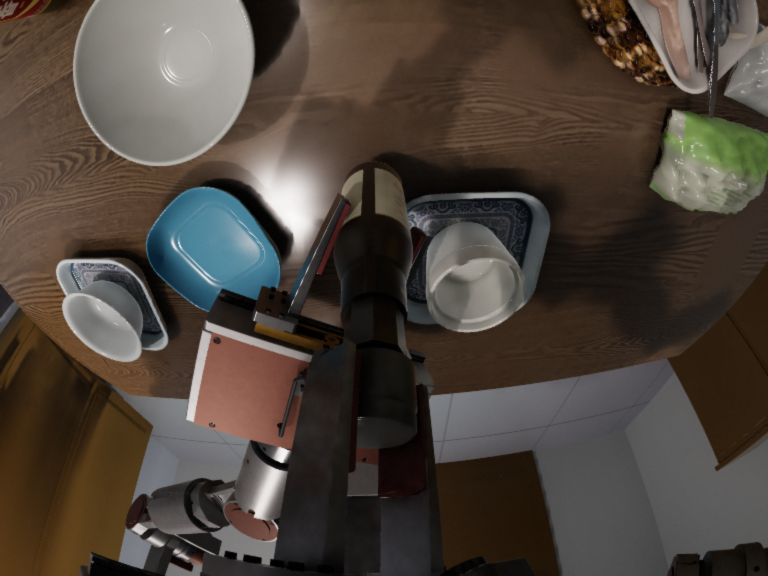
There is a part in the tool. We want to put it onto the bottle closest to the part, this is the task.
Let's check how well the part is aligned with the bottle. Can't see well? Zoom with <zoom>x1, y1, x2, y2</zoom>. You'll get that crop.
<zoom>310, 310, 450, 450</zoom>
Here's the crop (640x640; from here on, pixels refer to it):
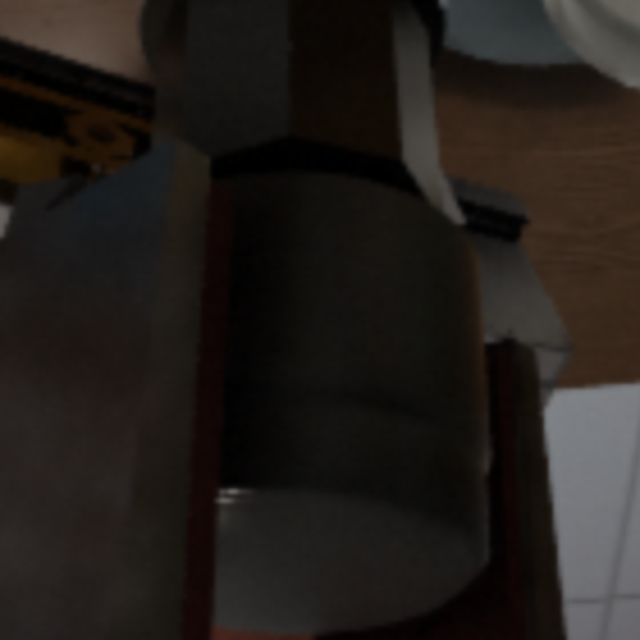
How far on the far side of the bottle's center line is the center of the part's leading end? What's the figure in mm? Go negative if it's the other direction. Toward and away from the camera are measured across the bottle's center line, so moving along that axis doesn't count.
-0.3
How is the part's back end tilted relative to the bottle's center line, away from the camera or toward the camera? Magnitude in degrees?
away, 3 degrees
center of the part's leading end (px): (294, 278)
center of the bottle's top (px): (296, 231)
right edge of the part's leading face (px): (479, 278)
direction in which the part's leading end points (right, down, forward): [0.00, -0.70, 0.71]
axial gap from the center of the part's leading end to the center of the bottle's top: 5.3 mm
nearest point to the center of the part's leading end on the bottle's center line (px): (297, 280)
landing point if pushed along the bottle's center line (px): (294, 229)
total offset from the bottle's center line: 0.3 mm
